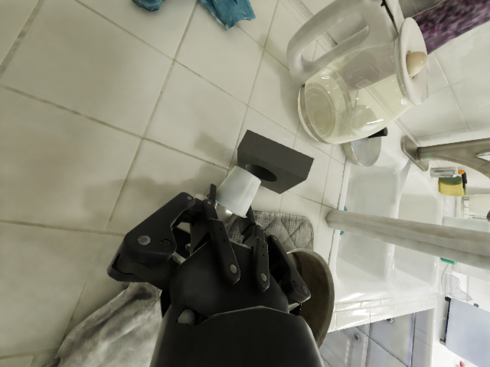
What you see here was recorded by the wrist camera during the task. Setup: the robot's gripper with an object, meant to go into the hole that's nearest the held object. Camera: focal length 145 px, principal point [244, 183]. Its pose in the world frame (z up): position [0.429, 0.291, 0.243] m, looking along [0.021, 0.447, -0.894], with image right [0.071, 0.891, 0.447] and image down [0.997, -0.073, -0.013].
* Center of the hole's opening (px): [260, 173]
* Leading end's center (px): [248, 173]
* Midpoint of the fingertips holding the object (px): [227, 199]
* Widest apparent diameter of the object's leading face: 31 px
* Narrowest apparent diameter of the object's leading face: 3 px
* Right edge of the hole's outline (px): [276, 180]
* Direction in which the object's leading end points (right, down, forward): [0.51, -0.86, 0.04]
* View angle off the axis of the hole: 71 degrees
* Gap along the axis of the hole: 7.2 mm
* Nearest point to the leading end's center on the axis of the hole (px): [258, 178]
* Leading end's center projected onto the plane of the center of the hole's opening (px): [250, 168]

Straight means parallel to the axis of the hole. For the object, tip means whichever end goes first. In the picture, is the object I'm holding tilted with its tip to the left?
No

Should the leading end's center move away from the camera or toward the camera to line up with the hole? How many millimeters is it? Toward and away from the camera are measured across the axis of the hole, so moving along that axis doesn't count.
Can't tell exactly from this view: somewhere between 7.0 mm toward and 9.0 mm away. A closer look or another angle would help.

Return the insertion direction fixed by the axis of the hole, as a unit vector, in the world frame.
[-0.84, 0.54, 0.00]

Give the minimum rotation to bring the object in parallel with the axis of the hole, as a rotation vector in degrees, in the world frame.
[-6, -10, 1]

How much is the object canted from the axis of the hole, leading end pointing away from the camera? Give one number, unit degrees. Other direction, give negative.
-11

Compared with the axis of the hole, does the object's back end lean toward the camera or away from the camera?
Away

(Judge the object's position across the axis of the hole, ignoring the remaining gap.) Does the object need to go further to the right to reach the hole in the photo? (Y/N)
Y

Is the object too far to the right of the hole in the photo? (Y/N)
N

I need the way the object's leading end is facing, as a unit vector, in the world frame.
[-0.82, 0.54, 0.21]
